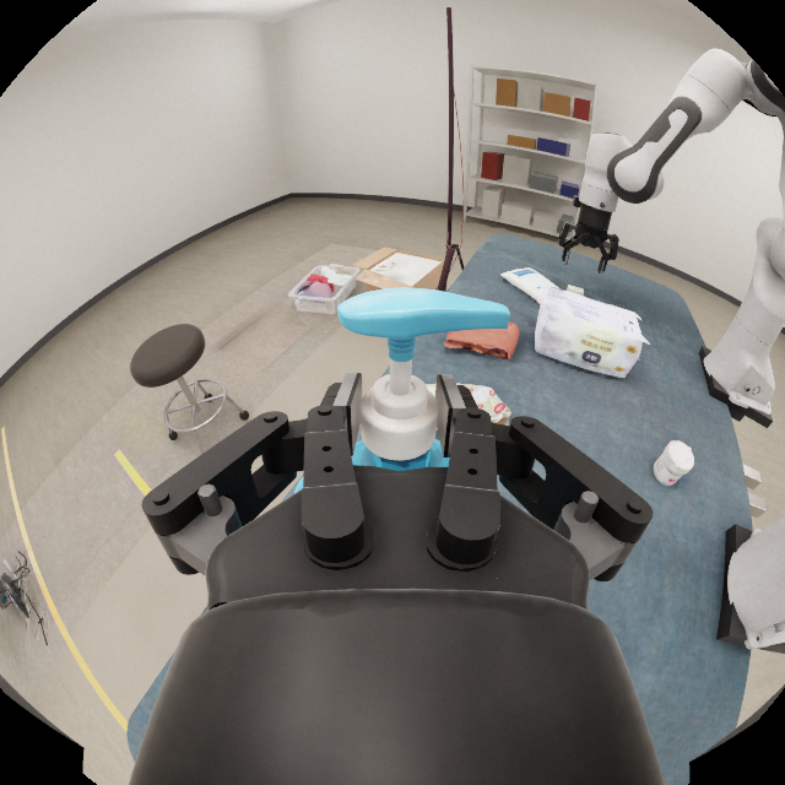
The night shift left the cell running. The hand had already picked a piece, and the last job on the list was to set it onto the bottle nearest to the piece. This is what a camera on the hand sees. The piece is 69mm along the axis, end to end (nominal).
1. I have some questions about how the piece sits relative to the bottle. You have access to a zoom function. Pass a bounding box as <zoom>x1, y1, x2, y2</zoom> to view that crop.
<zoom>260, 230, 550, 520</zoom>
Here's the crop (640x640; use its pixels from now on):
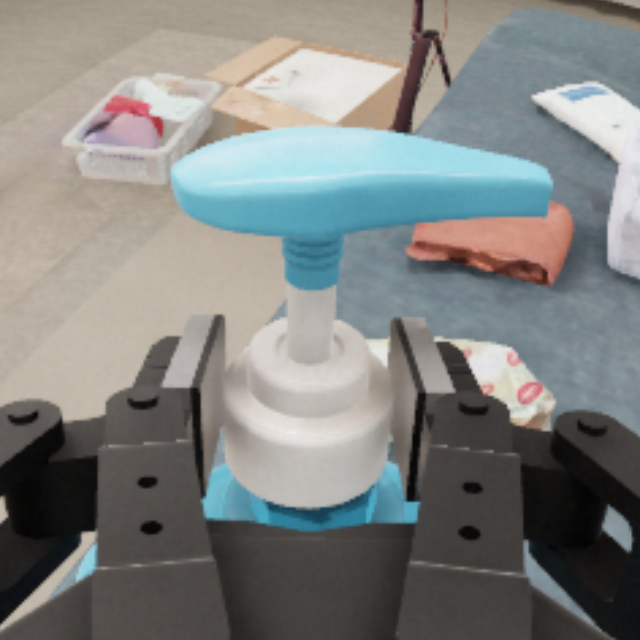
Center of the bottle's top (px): (314, 467)
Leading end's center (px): (306, 446)
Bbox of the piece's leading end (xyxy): [224, 393, 387, 508]
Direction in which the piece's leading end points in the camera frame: [-0.01, 0.79, 0.61]
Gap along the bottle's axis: 6.9 mm
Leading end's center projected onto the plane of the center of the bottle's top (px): (306, 465)
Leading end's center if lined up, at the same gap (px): (314, 448)
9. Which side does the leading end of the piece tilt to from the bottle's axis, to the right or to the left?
Left
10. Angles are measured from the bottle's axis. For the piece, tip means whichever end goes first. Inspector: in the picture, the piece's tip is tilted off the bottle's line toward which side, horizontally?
Left
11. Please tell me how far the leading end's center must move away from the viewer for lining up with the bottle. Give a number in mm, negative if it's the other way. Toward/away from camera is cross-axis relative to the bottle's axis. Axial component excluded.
-0.6
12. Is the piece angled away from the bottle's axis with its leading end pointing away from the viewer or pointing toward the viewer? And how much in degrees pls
Toward, 7.9 degrees
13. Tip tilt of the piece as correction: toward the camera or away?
As correction, the tip should be tilted 7.9° away from the camera.
